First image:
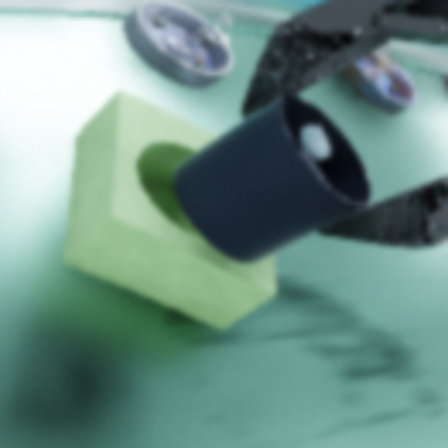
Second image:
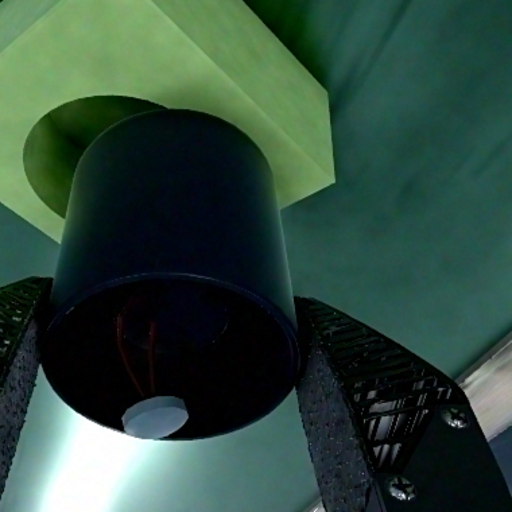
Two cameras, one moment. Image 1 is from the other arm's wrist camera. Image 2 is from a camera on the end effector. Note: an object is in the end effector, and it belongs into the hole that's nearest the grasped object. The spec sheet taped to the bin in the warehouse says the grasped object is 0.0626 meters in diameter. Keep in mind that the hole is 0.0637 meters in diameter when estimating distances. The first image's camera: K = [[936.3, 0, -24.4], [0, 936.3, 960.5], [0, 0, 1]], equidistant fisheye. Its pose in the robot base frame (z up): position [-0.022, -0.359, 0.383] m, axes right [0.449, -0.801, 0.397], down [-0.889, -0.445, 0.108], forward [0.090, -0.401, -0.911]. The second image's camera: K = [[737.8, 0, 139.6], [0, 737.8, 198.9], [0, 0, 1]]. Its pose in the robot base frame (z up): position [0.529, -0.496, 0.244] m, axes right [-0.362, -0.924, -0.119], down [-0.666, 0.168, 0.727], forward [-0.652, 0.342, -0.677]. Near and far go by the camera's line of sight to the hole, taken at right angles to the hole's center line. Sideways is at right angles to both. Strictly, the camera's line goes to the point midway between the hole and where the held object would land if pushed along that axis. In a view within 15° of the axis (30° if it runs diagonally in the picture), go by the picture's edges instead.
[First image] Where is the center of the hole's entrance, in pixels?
[193, 190]

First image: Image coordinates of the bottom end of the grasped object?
[219, 212]

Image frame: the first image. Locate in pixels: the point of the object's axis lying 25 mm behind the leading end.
[256, 189]

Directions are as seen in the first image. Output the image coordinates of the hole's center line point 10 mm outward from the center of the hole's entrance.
[205, 180]

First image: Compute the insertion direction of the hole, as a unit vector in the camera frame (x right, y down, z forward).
[-0.40, -0.11, 0.91]

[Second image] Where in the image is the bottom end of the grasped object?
[173, 191]

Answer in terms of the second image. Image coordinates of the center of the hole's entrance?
[121, 173]

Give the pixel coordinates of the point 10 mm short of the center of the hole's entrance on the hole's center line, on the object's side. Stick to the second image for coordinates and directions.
[117, 196]

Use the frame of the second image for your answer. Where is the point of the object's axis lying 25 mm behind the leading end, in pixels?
[172, 244]

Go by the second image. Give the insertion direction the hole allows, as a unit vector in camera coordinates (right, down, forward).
[0.12, -0.73, 0.68]

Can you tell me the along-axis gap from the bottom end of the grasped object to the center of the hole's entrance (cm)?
0.50

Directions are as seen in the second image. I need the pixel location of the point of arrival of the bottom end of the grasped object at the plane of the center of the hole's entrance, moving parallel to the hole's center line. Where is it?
[174, 179]

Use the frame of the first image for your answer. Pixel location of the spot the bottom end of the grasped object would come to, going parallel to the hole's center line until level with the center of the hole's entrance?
[213, 217]

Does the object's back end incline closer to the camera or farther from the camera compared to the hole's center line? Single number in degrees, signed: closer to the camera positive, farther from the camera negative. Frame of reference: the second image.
+8.8

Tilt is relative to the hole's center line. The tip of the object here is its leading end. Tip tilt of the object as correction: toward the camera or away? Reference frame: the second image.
As correction, the tip should be tilted 8.8° toward the camera.

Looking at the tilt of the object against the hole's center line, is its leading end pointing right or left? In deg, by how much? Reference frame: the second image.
3.1° left

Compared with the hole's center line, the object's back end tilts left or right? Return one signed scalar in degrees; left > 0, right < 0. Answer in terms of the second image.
-3.1

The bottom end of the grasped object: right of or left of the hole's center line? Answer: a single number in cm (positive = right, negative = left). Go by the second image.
+1.70

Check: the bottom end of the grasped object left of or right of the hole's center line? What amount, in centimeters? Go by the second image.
1.70 cm right

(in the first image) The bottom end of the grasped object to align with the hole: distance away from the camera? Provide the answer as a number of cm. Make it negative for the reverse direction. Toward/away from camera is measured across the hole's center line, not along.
+0.44

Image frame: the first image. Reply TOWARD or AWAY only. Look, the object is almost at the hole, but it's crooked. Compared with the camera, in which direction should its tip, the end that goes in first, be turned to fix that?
AWAY

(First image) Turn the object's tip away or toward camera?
away
